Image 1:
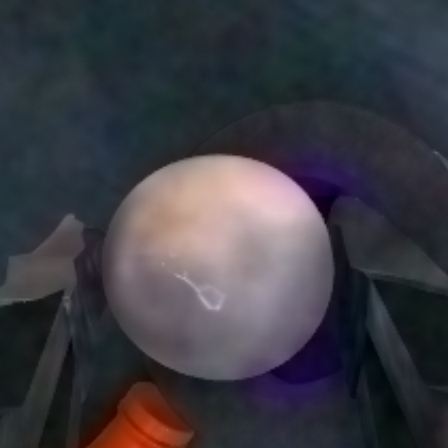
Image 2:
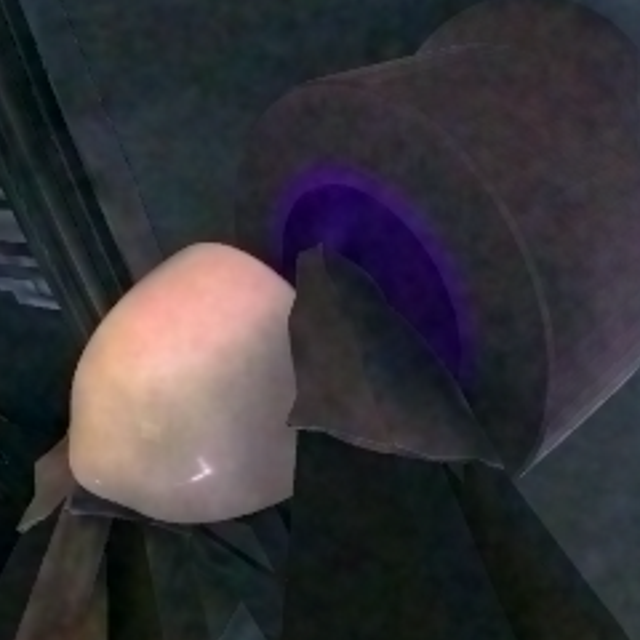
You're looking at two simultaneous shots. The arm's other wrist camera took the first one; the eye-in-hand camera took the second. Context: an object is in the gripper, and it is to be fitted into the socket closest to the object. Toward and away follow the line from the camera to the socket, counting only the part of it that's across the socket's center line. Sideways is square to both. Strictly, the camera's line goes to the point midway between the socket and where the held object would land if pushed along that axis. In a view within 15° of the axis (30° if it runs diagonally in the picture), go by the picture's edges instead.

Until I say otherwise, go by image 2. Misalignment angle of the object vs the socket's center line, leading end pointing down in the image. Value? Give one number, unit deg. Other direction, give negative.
-6

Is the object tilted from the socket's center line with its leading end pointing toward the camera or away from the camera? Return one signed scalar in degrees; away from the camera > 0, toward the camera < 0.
+7

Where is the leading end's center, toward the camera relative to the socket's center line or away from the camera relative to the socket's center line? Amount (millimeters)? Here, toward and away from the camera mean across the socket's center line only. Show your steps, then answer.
Image 2: leading end at (254, 362), socket at (361, 307)
Image 1: leading end at (226, 268), socket at (290, 278)
Let g be the gap along the axis, d the offset away from image 2's camera, and s the offset downward in image 2
s ≈ 0.1 mm
In image 2 it looks 17.7 mm out along the axis: 0.82 g + 0.57 d = 17.7
In image 1 it looks 11.0 mm out along the axis: 0.4 g + 0.81 d - 0.43 s = 11.0
Solving: g = 18.4 mm, d = 4.5 mm
So: 4.5 mm away
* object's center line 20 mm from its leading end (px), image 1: (187, 259)
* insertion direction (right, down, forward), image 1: [0.44, 0.14, 0.89]
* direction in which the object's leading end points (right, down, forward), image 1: [0.31, 0.06, 0.95]
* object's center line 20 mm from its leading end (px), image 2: (147, 429)
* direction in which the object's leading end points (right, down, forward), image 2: [0.69, -0.34, 0.64]
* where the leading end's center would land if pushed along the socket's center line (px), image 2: (347, 315)
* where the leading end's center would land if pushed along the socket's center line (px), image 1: (267, 283)

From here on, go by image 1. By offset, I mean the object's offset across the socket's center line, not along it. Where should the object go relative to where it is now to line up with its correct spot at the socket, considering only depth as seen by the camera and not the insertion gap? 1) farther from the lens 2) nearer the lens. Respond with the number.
2

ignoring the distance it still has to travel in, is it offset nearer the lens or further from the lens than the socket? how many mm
further from the lens, 4.1 mm
